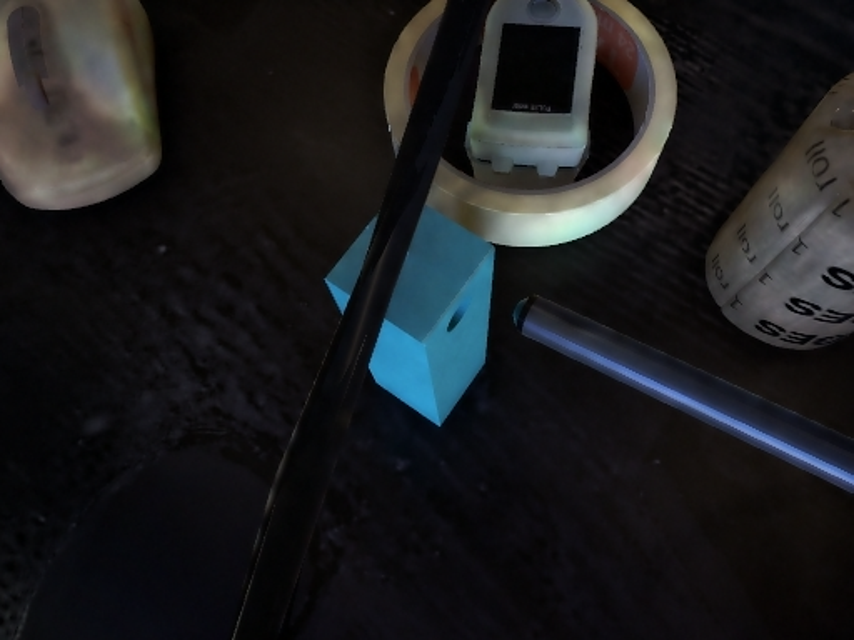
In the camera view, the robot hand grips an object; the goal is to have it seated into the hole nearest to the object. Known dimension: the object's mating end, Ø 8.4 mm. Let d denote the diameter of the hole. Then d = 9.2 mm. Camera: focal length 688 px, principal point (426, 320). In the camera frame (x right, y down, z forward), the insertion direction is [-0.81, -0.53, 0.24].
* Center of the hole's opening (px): (459, 314)
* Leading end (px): (515, 308)
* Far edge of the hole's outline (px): (463, 316)
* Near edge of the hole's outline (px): (455, 312)
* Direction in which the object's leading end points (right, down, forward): [-0.84, -0.42, 0.35]
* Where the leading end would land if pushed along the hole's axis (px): (475, 282)

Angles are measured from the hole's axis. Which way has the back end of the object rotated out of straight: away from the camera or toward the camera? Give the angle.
Toward the camera, 6.5°

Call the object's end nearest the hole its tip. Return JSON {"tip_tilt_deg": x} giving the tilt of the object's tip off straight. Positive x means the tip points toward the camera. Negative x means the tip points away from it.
{"tip_tilt_deg": -6.5}

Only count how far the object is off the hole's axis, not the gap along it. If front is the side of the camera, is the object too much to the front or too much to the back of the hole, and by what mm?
Too much to the front, 3.2 mm.

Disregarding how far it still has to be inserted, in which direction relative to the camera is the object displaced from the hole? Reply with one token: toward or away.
toward

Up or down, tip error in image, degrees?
Down 6.6°
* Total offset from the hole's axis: 8.0 mm
